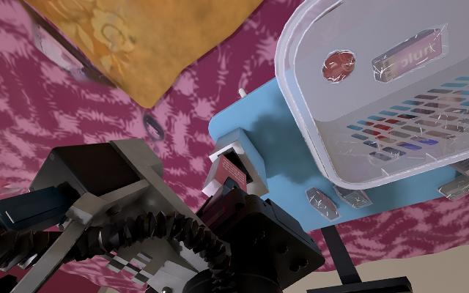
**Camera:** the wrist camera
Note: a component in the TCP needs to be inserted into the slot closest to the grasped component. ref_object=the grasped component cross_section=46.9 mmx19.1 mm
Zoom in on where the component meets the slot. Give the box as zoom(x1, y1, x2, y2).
zoom(170, 120, 270, 220)
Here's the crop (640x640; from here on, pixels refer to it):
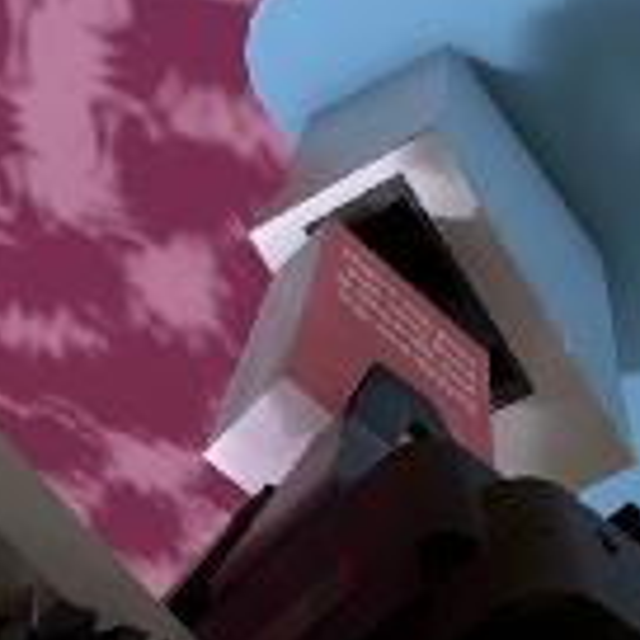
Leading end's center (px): [381, 314]
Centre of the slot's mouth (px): [420, 310]
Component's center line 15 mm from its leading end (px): [377, 345]
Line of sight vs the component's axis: 26°
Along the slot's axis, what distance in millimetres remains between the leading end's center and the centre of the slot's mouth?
Hard to tell at this size: about 1 to 27 mm. A closer look would settle it.
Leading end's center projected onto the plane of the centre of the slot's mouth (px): [386, 299]
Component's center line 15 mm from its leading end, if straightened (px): [372, 340]
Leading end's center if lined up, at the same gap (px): [416, 325]
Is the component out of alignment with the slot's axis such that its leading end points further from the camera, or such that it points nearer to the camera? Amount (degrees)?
3° nearer
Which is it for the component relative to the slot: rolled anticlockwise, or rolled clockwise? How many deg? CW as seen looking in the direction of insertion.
15° anticlockwise
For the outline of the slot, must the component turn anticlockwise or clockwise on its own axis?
Clockwise
